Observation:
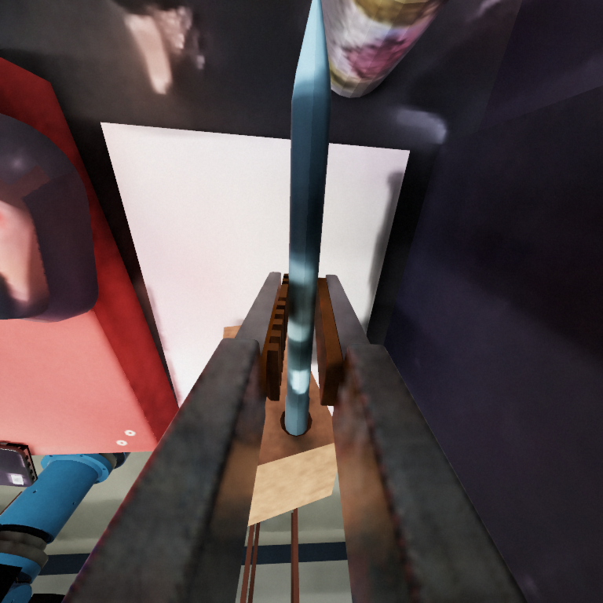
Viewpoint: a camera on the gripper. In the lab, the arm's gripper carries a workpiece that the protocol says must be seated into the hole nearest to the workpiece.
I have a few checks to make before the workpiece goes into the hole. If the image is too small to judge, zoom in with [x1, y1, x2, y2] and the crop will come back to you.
[210, 360, 350, 500]
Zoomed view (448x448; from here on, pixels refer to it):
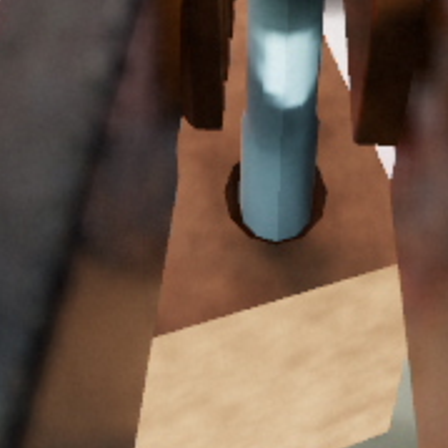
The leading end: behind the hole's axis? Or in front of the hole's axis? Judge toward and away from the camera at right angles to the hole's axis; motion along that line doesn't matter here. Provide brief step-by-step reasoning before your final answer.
Leading end at (275, 209), hole at (275, 191)
Gap along the axis ≈ 1.9 mm
Pushed straight in, it lands at (275, 217)
Its miss has a component of 26.3 px toward the viewer
Scale that way ≈ 6.18 px/mm
Offset = 26.3 / 6.18 = 4.3 mm
Answer: In front
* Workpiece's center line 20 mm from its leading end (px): (280, 117)
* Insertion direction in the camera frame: [-0.05, 0.90, 0.43]
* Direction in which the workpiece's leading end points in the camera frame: [-0.04, 0.91, 0.42]
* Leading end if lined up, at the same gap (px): (276, 183)
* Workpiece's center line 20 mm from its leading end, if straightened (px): (281, 118)
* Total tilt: 1°
